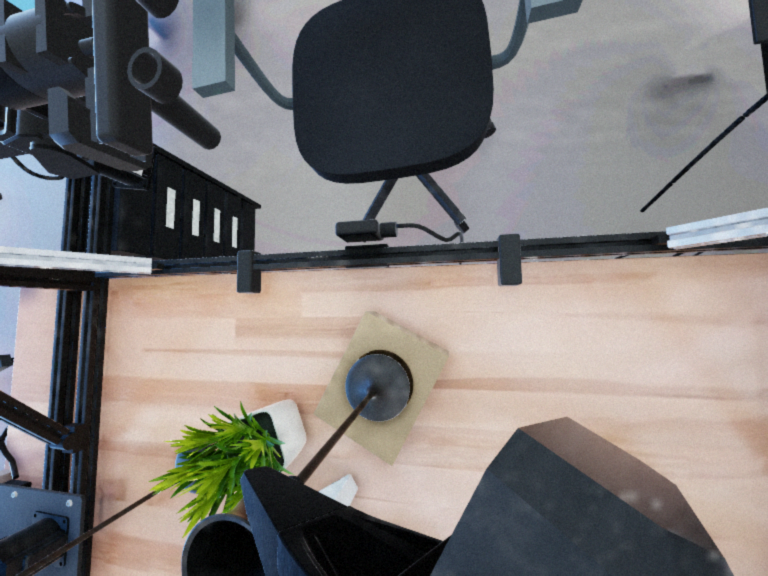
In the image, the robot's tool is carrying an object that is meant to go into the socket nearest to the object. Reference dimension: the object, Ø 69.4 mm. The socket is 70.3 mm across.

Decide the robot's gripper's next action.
Shift the object 0.0031 m to the right and 0.0037 m toward the top of the picture. Then slide it straight in.
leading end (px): (377, 386)
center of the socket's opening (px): (380, 383)
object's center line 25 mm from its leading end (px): (372, 393)
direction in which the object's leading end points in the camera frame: [0.18, 0.07, 0.98]
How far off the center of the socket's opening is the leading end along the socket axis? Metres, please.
Unclear from this far: roughly 0.0000 to 0.0230 m. A closer look would help.
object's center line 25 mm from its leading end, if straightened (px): (371, 392)
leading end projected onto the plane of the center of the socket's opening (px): (377, 386)
